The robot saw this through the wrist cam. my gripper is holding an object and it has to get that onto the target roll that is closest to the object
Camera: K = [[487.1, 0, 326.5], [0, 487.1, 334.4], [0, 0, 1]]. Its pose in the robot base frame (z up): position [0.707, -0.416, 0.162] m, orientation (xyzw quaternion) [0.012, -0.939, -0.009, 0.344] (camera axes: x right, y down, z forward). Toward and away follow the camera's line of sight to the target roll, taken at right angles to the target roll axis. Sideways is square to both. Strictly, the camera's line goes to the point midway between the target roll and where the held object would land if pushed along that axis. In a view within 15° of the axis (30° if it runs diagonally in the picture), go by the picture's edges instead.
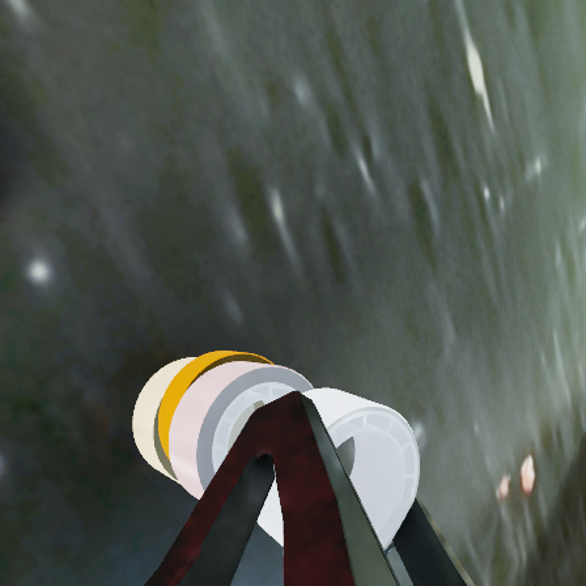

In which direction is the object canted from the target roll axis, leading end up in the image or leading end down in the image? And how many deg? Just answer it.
Up, 6 deg

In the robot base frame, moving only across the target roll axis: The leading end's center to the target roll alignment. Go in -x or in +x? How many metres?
-x, 0.0034 m

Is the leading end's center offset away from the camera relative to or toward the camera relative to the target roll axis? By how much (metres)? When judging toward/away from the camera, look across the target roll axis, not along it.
Toward, 0.0033 m

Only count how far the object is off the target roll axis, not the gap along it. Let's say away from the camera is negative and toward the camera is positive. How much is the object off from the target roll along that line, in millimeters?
+3.3 mm

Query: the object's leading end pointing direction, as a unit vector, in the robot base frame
[-0.06, -0.10, -0.99]
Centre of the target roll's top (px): (267, 443)
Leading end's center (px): (314, 463)
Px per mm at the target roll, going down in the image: 3.7
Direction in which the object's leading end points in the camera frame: [-0.60, -0.12, 0.79]
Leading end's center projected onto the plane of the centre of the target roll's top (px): (257, 443)
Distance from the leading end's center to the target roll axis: 0.0035 m
